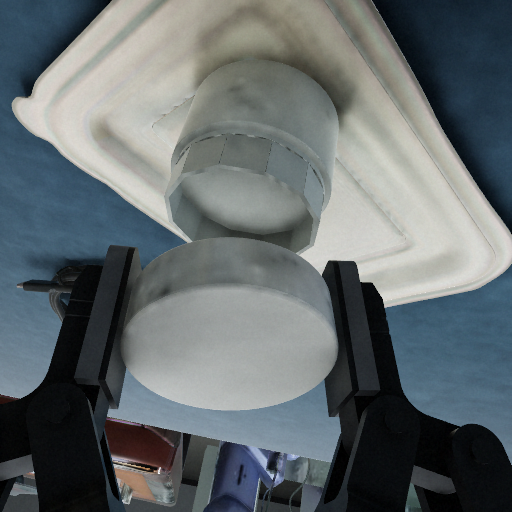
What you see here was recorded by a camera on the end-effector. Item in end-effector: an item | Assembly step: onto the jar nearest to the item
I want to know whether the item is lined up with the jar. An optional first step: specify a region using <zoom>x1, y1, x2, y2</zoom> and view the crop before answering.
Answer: <zoom>60, 110, 350, 400</zoom>
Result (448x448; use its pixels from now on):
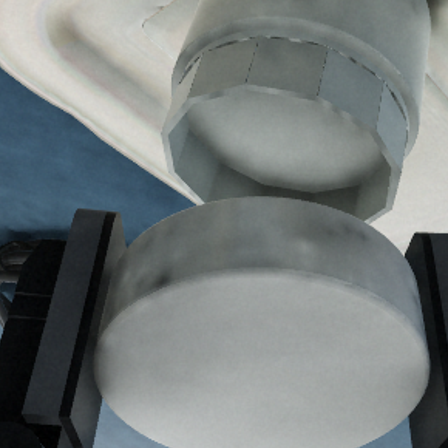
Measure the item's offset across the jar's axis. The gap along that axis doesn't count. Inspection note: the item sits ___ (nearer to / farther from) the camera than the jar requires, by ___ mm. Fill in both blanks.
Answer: Farther from, 1.6 mm
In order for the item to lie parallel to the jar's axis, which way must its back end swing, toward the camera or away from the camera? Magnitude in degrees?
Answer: away, 14 degrees
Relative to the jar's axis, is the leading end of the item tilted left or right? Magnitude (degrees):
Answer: left, 8 degrees
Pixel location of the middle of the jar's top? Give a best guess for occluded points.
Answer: [279, 172]
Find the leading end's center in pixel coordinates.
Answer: [265, 307]
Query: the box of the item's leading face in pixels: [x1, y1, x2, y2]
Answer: [109, 193, 417, 391]
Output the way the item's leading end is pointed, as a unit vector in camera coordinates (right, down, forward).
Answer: [-0.02, -0.70, 0.72]
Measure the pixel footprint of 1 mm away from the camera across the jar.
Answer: 3.0
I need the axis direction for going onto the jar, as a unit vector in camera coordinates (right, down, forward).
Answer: [0.17, -0.83, 0.54]
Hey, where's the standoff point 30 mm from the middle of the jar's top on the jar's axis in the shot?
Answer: [247, 309]
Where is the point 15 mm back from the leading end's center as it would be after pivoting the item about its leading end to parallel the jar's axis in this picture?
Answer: [247, 387]
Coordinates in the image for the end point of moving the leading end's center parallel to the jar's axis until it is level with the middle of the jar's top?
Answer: [293, 180]
